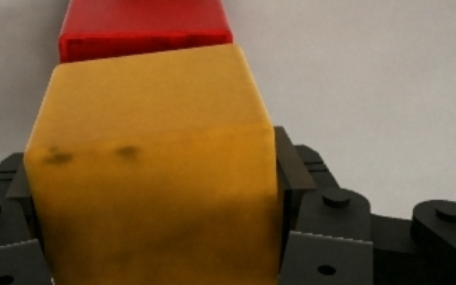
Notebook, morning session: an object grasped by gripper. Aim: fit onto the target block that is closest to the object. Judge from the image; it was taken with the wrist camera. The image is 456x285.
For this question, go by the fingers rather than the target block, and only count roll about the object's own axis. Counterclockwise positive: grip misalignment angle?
+6°
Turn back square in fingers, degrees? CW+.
+6°
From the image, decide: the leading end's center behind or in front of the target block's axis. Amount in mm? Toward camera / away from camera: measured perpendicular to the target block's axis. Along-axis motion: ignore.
Behind, 0.1 mm
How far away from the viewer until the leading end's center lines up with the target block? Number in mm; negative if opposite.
-0.1
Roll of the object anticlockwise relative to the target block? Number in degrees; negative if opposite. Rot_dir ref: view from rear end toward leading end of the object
5
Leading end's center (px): (157, 134)
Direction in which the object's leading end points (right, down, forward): [-0.02, -0.44, 0.90]
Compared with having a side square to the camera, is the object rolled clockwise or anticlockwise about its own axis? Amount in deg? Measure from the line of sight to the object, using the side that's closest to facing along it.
Anticlockwise, 5 degrees
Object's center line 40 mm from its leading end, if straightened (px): (161, 233)
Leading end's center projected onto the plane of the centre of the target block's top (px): (157, 114)
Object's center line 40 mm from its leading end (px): (161, 223)
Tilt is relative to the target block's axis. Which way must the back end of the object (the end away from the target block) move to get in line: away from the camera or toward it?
Away from the camera
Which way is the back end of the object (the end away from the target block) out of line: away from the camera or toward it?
Toward it
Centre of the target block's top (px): (148, 114)
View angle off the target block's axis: 29 degrees
